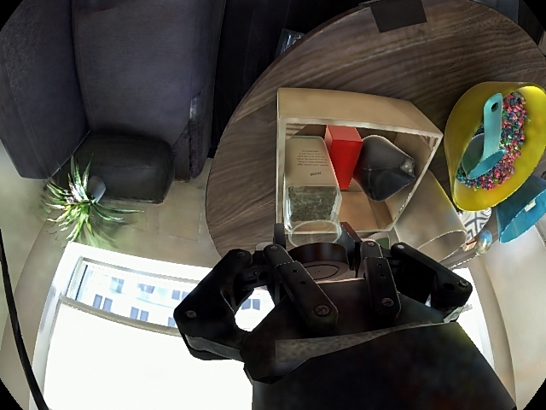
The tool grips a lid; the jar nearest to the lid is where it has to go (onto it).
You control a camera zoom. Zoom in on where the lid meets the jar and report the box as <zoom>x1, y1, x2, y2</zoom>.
<zoom>250, 190, 350, 290</zoom>
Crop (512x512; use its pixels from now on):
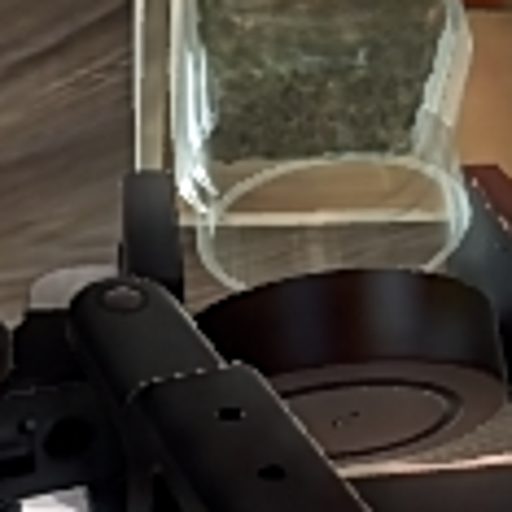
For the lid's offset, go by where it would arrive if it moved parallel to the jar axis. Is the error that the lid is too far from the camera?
Yes
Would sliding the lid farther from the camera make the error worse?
Yes
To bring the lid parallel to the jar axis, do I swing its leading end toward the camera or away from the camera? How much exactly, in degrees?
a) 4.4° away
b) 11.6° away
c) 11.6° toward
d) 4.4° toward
a
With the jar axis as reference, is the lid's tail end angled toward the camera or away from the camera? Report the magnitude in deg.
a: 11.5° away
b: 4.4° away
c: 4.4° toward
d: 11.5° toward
b
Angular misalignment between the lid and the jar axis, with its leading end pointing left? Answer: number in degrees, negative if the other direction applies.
-0.9
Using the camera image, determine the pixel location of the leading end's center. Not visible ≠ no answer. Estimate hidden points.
(335, 339)
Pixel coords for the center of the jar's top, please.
(334, 235)
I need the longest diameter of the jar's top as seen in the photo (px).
273
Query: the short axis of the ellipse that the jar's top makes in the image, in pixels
148
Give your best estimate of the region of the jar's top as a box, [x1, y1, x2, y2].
[199, 151, 470, 303]
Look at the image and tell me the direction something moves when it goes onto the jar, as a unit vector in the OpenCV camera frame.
[-0.01, -0.75, 0.66]
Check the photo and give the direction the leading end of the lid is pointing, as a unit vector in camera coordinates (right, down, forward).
[-0.01, -0.80, 0.60]
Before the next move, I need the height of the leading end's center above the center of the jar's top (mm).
14
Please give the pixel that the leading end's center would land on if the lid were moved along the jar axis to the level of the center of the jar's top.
(325, 257)
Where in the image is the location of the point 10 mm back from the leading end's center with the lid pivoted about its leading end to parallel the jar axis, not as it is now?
(343, 404)
